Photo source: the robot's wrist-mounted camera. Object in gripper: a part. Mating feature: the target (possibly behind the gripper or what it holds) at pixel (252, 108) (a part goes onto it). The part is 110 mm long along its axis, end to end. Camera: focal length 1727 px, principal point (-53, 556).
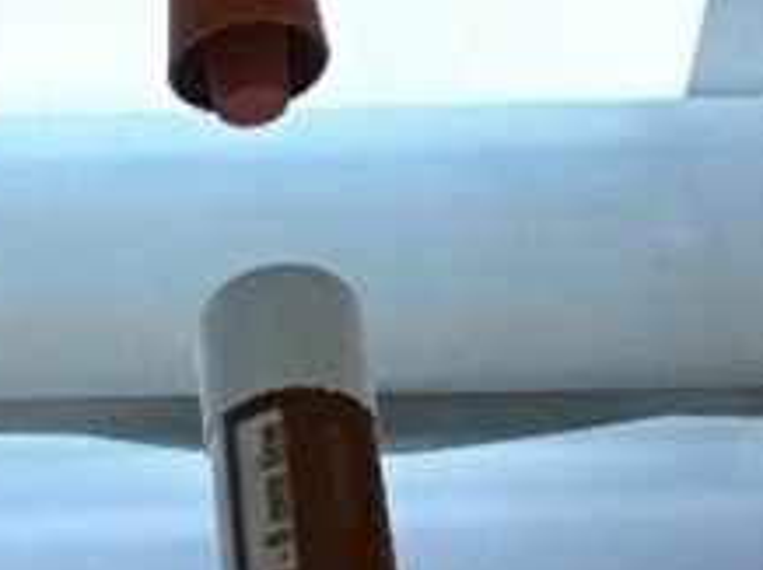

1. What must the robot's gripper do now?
Swing the part's back end 14.1 degrees to the far side, pivoting on its leading end. Shift the part 4 mm to the far side. Then guide it straight on.
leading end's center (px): (277, 316)
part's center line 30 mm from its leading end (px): (305, 546)
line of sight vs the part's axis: 49.3 degrees
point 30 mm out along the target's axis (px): (279, 341)
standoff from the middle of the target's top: 29 mm
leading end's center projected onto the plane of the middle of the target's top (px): (251, 90)
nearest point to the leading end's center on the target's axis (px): (278, 331)
